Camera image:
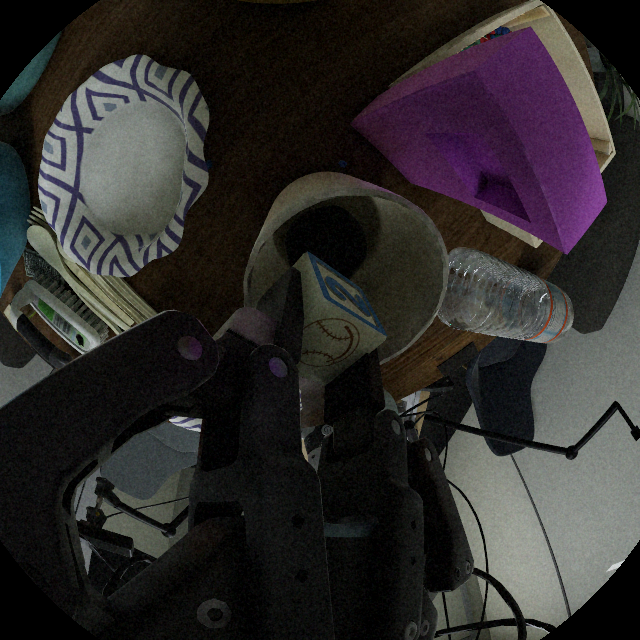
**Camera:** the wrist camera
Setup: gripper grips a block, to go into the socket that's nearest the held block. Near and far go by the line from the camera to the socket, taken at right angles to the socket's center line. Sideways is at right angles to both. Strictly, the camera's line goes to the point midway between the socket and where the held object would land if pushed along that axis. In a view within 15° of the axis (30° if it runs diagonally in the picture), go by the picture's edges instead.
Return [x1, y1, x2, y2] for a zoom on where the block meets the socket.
[240, 70, 630, 460]
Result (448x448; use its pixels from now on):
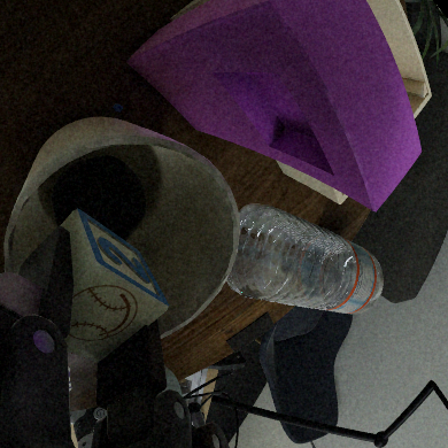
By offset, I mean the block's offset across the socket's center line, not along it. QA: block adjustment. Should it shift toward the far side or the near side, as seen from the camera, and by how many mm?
Far side, 6.8 mm
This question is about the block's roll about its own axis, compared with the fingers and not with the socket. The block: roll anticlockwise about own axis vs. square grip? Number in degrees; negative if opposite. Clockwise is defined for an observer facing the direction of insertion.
-8
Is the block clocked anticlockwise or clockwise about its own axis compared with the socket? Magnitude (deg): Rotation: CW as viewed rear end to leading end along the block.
clockwise, 8 deg
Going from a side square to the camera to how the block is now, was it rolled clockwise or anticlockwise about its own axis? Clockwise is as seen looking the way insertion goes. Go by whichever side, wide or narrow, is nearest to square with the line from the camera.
clockwise
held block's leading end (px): x=122, y=255
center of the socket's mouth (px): x=272, y=117
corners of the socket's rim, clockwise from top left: x=211, y=73, x=275, y=70, x=334, y=175, x=269, y=147
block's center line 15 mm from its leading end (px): x=89, y=288
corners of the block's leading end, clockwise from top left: x=76, y=206, x=140, y=251, x=170, y=307, x=94, y=260
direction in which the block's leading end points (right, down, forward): [0.64, -0.65, -0.40]
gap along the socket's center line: 63.1 mm
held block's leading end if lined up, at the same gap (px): x=133, y=258
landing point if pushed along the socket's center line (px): x=271, y=104
